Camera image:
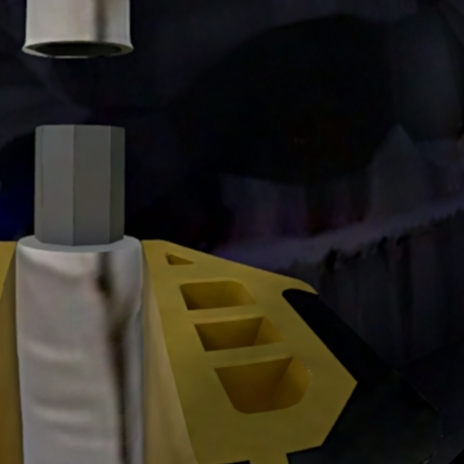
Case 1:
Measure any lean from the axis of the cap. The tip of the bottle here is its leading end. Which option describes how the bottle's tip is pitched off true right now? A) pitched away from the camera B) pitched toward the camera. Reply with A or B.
A

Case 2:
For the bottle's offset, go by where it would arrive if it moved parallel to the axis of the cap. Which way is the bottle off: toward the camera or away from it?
Toward the camera, 7 mm.
